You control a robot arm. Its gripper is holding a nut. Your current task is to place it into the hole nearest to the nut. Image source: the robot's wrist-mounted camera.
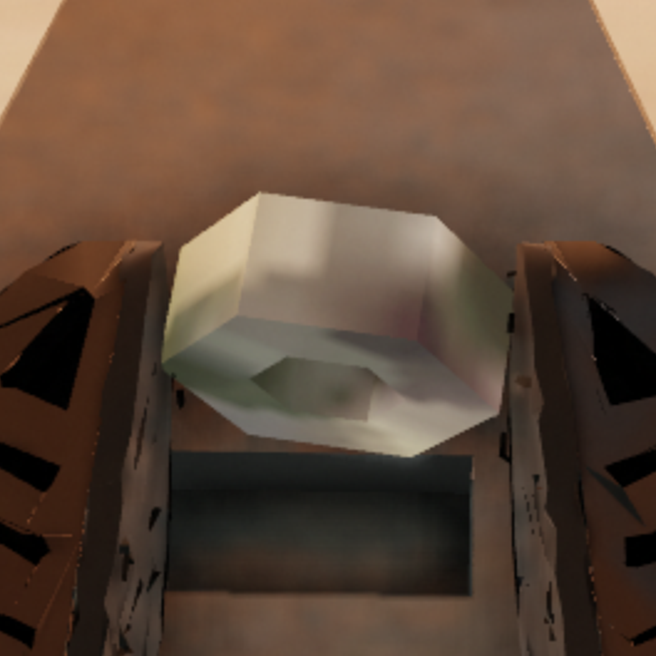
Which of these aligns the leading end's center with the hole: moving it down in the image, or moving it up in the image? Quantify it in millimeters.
0 mm
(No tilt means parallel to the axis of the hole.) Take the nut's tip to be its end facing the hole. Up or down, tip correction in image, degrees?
Up 6°
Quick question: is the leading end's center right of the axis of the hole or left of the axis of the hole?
right
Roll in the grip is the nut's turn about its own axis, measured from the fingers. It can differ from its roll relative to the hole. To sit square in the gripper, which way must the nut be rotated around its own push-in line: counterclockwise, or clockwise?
It must be rotated counterclockwise, by 8 degrees.
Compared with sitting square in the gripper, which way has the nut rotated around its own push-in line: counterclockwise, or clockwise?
It has rotated clockwise, by 8 degrees.
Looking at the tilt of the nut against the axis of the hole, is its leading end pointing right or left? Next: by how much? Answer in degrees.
left, 1 deg
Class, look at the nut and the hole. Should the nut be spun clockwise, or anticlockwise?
anticlockwise
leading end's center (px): (339, 388)
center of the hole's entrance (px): (315, 522)
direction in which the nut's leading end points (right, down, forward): [-0.01, 0.40, 0.92]
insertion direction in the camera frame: [0.00, 0.31, 0.95]
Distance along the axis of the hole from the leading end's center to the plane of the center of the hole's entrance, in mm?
Can't tell exactly when looking along the axis: roughly 17 to 31 mm. A look from the side would settle it.
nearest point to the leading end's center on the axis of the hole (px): (299, 384)
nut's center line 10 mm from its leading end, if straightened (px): (333, 305)
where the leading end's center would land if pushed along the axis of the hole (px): (348, 526)
